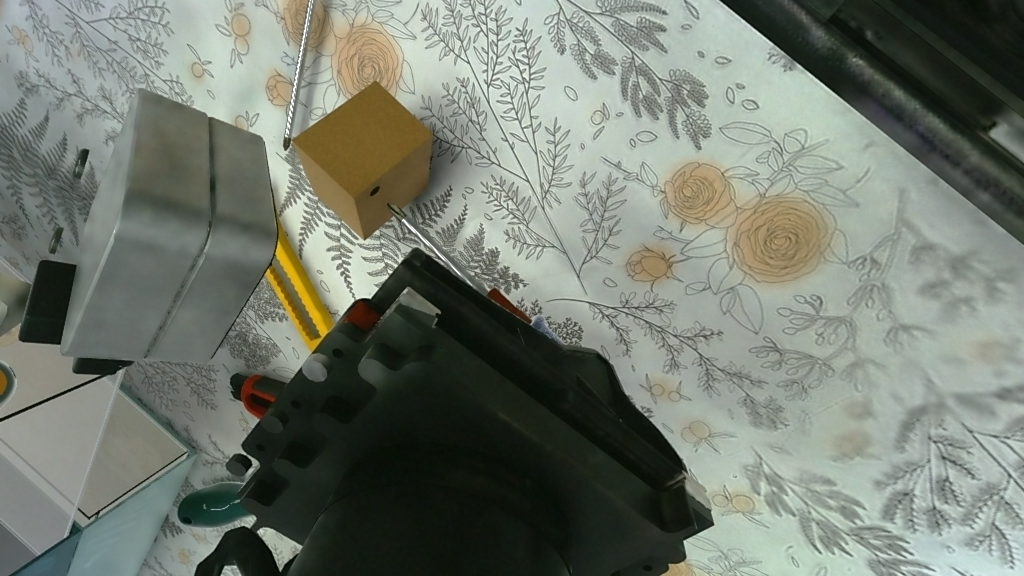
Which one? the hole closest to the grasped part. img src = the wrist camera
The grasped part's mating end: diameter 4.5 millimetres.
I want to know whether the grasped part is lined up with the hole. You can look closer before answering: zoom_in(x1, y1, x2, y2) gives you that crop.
zoom_in(340, 160, 440, 260)
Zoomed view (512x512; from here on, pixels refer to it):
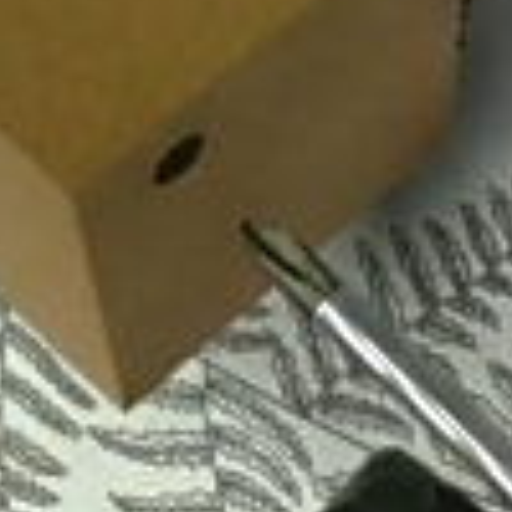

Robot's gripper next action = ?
Swing the grasped part's rear end 4° closer to the camera, pivoting on its leading end. Move the grasped part 2.5 mm closer to the camera. Then guide it straight in.

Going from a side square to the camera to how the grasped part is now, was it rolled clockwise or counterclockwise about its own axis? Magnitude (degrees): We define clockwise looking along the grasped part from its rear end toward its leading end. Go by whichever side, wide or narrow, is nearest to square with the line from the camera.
Unclear from this view: probably between 27° clockwise and 17° counterclockwise. A closer look or another angle would help.

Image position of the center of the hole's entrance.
[179, 159]

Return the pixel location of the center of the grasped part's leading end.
[243, 222]

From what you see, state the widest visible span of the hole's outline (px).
68 px

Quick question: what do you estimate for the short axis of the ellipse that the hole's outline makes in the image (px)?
26 px

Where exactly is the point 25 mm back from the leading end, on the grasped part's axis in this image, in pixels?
[462, 428]

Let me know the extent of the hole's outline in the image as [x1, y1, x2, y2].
[153, 133, 204, 185]

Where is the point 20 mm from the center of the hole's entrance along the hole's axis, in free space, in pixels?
[354, 323]

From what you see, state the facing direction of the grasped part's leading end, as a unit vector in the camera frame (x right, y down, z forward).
[-0.73, -0.68, -0.06]

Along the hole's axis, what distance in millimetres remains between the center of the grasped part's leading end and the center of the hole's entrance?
6.6 mm

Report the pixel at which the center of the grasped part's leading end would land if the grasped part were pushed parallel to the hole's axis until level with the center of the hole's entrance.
[185, 169]
